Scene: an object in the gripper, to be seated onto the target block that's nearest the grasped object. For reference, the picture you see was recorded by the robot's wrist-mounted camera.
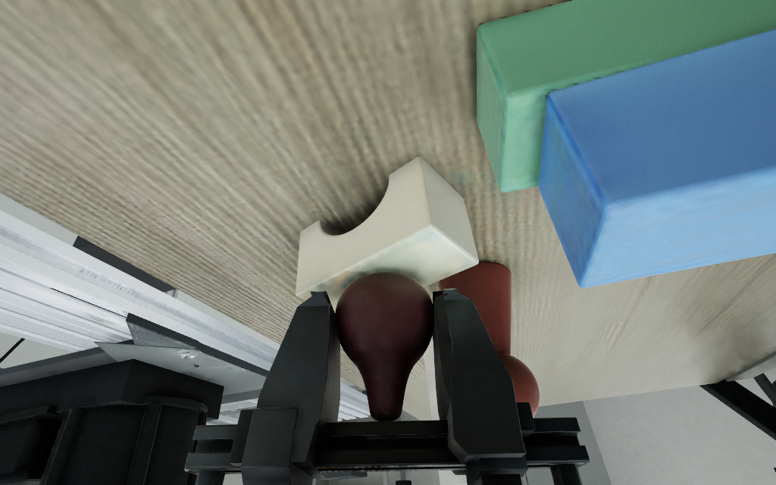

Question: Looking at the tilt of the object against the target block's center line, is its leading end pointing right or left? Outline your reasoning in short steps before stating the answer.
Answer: Leading end at [384, 295]
30 mm back along its center line: [385, 381]
If it were straight, that would be at [391, 385]
The difference has a component of 5.4 px left
At about 3.35 px/mm, that's 5.4 / 3.35 = 1.6 mm
Its tail end leans asin(1.6 / 30) = 3° that way, so its leading end points right
So: Right

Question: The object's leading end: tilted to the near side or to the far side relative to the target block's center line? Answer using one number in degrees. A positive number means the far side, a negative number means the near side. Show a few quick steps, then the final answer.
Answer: If it were straight, the object would be seen about 64° from end-on
It's seen about 57° from end-on
Its tail end leans 64 - 57 = 7° to the near side, so its leading end points to the far side
So: 7

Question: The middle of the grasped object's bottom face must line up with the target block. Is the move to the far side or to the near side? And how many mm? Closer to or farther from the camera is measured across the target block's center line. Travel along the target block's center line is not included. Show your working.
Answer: Leading end at [384, 295], target block at [383, 281]
Gap along the axis ≈ 3.9 mm
Pushed straight on, it lands at [383, 285]
Its miss has a component of 4.2 px to the far side
Scale that way ≈ 1.35 px/mm
Offset = 4.2 / 1.35 = 3.1 mm
So: Near side, 3.1 mm
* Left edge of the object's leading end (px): [342, 296]
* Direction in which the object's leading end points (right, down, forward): [-0.01, -0.75, 0.66]
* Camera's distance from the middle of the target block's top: 12.8 cm
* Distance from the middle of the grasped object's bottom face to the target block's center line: 3.1 mm
